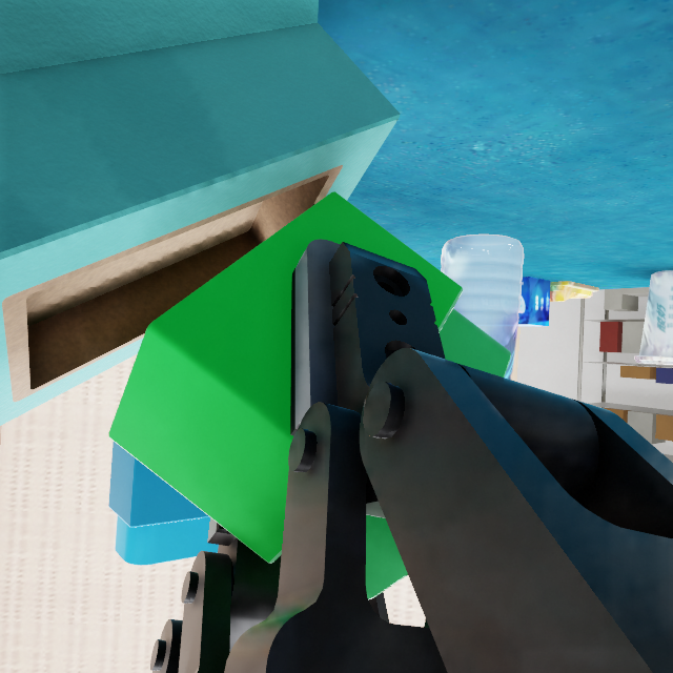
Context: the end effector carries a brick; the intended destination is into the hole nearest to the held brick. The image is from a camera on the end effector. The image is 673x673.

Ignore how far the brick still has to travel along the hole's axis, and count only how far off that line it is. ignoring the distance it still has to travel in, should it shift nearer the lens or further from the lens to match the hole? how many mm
further from the lens, 3.1 mm
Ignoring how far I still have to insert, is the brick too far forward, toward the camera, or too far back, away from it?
It's too far forward.
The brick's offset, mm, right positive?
4.4 mm
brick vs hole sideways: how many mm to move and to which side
4.4 mm, left
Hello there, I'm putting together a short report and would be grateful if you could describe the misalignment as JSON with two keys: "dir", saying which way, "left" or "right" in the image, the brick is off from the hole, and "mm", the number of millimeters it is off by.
{"dir": "right", "mm": 4.4}
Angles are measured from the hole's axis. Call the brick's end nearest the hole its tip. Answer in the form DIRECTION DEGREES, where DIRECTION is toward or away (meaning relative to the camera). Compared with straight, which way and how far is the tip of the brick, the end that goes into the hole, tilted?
toward 4
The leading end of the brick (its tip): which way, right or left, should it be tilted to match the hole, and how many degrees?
Right, 14°
